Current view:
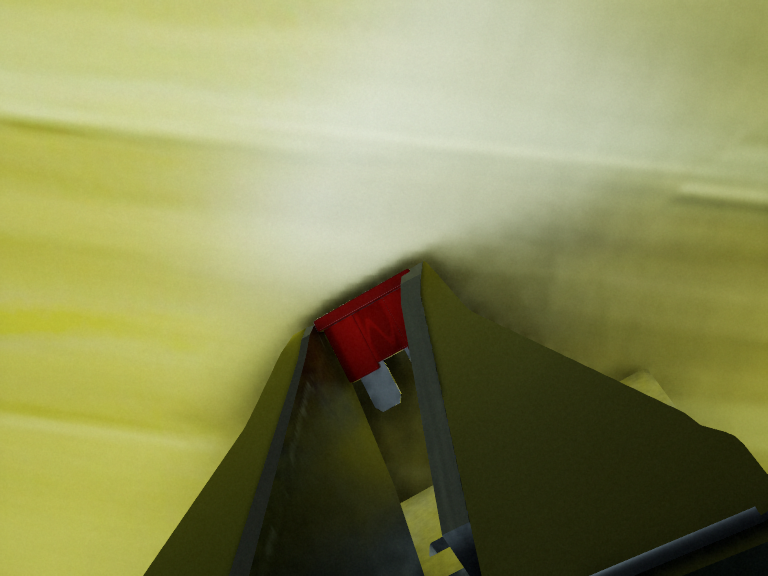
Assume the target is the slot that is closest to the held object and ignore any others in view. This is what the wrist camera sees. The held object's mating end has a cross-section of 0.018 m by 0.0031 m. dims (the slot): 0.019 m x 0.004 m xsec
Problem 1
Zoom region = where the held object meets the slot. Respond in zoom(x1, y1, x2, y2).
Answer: zoom(250, 206, 620, 576)
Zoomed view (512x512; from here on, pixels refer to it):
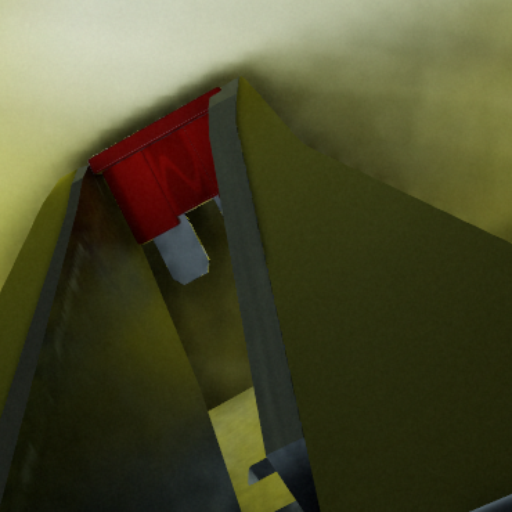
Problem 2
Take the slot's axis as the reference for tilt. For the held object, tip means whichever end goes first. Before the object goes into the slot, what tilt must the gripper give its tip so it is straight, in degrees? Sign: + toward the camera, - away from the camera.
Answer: -17.6°
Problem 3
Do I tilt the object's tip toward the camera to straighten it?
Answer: No.
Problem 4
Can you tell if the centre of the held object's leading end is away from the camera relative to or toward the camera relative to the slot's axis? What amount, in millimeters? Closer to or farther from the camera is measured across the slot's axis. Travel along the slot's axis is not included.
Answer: Away, 5.1 mm
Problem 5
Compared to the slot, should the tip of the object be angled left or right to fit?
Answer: Right.
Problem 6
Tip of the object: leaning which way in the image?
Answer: Left
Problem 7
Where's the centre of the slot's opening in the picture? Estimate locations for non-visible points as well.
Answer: (313, 441)
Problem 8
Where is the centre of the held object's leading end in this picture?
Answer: (228, 261)
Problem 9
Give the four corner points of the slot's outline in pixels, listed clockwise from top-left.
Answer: (248, 467), (378, 397), (382, 415), (248, 486)
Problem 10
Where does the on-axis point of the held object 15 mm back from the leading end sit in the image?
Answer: (172, 154)
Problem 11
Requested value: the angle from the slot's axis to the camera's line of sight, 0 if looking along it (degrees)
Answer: 61.2°
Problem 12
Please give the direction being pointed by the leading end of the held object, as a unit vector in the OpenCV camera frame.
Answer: [0.46, 0.88, -0.14]
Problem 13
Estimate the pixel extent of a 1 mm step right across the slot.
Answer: 8.2
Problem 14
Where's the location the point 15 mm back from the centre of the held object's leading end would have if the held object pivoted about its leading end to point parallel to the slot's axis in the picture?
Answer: (160, 164)
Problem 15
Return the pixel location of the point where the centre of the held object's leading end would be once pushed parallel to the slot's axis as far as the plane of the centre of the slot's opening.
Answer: (328, 405)
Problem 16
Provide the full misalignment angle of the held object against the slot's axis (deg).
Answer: 19.2°
